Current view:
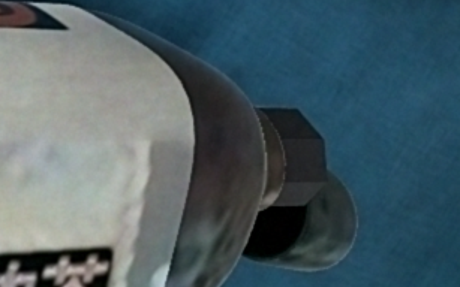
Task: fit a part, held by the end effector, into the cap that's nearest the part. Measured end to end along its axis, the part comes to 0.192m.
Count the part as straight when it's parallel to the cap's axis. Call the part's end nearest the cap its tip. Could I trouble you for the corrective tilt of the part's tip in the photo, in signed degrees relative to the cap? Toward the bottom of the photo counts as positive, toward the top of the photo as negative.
+14°
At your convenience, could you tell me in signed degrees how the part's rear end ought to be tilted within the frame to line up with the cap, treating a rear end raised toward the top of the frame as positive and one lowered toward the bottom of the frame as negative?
+14°
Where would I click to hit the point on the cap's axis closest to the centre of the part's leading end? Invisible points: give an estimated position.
(242, 197)
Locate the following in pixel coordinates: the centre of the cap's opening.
(255, 201)
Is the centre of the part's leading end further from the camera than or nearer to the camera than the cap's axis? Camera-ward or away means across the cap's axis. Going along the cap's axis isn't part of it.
Nearer
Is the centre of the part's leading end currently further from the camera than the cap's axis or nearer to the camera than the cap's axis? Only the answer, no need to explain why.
Nearer
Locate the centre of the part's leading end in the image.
(284, 153)
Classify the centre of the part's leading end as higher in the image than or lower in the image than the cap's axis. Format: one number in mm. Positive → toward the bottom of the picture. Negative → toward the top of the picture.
-12.7
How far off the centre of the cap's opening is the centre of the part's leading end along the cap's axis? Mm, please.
4.6 mm
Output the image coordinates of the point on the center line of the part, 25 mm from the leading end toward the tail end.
(193, 154)
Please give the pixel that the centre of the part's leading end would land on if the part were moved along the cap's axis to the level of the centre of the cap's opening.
(297, 157)
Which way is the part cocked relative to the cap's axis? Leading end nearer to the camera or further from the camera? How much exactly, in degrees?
Nearer, 6 degrees
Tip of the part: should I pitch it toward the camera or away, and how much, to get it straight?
Away, 6°
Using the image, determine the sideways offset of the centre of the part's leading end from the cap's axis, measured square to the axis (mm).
15.3 mm
